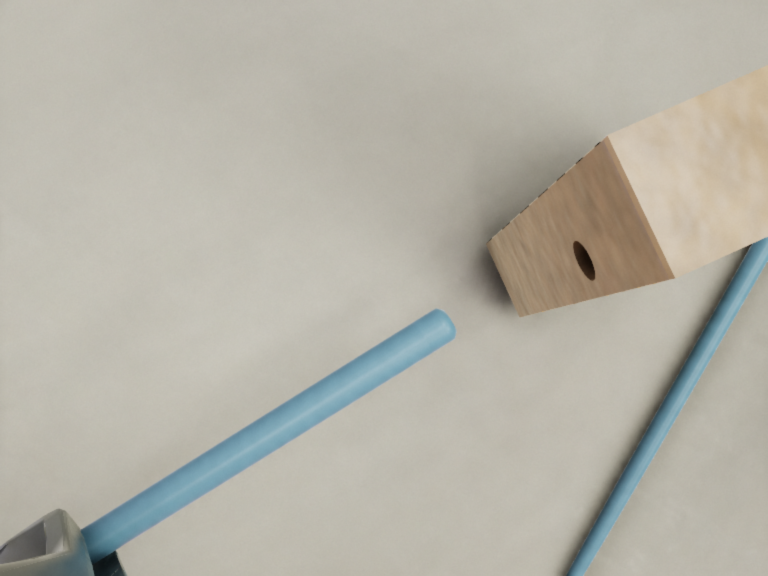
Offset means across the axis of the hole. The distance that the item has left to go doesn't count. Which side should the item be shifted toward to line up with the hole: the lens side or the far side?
the far side
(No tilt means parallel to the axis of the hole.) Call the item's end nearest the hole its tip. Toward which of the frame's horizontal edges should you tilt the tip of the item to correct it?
Toward the bottom edge
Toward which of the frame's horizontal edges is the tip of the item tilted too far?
Toward the top edge
